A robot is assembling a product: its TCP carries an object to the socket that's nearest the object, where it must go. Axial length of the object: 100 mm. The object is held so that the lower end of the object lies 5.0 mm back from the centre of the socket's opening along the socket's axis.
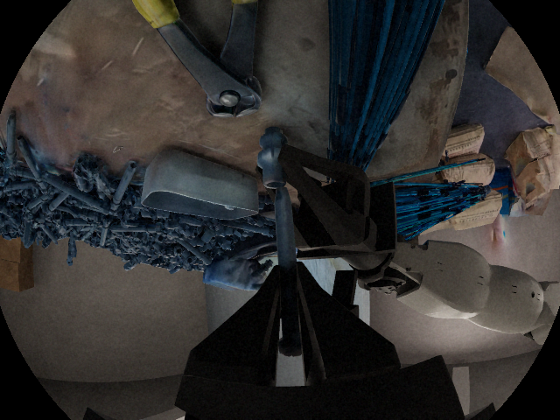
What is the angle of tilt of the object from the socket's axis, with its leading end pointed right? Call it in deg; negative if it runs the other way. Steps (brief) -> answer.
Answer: Leading end at [281, 188]
50 mm back along its center line: [288, 271]
If it were straight, that would be at [285, 271]
The difference has a component of 2.5 px right
At about 1.75 px/mm, that's 2.5 / 1.75 = 1.4 mm
Its rear end leans asin(1.4 / 50) = 2° that way, so its leading end points left
Answer: -2
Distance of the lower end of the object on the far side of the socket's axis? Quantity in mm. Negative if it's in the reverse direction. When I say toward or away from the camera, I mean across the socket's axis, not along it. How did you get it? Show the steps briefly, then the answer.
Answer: Leading end at [281, 188], socket at [274, 184]
Gap along the axis ≈ 5.0 mm
Pushed straight in, it lands at [281, 181]
Its miss has a component of 3.4 px towards the camera
Scale that way ≈ 0.56 px/mm
Offset = 3.4 / 0.56 = 6.1 mm
Answer: -6.1
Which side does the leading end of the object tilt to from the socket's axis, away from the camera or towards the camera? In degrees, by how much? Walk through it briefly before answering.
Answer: If it were straight, the object would be seen about 71° from end-on
It's seen about 70° from end-on
Its rear end leans 71 - 70 = 1° towards the camera, so its leading end points away from the camera
Answer: Away, 1 deg
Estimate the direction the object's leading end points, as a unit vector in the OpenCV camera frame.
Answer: [-0.07, -0.97, 0.25]
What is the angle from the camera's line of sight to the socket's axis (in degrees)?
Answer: 69 deg
